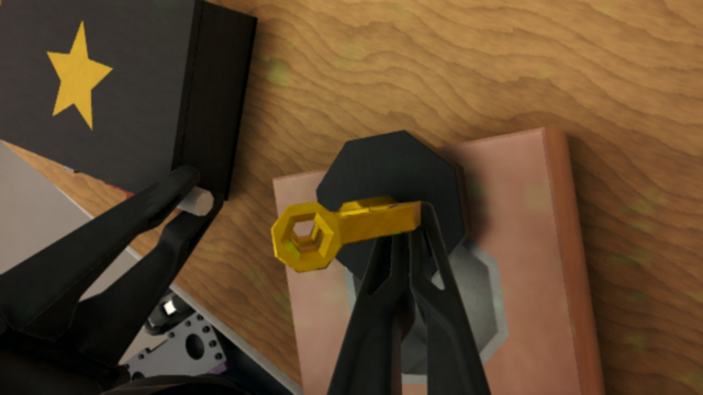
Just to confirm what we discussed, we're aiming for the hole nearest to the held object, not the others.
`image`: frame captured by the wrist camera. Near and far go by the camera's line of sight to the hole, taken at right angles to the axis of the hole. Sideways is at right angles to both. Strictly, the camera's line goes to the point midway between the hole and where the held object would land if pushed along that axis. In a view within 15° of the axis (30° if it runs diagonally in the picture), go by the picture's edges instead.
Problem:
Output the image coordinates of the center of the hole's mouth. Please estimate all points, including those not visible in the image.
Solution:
(420, 301)

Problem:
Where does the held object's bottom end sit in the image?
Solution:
(397, 208)

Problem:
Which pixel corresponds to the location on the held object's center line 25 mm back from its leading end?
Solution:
(365, 215)

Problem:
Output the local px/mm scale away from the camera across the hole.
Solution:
2.8

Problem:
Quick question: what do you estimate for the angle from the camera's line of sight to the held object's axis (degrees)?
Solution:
21.6

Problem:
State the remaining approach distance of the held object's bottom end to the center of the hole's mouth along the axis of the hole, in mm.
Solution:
1.8 mm

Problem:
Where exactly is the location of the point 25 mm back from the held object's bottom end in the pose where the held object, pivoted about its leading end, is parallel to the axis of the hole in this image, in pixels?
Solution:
(358, 215)

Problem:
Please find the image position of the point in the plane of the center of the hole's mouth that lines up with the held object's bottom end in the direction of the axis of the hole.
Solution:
(399, 207)

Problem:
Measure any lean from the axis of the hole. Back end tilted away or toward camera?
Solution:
toward

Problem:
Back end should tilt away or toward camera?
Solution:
away

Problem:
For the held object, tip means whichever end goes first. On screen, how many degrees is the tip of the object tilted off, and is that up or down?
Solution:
1.8°, up

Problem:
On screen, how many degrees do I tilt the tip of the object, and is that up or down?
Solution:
1.8°, down
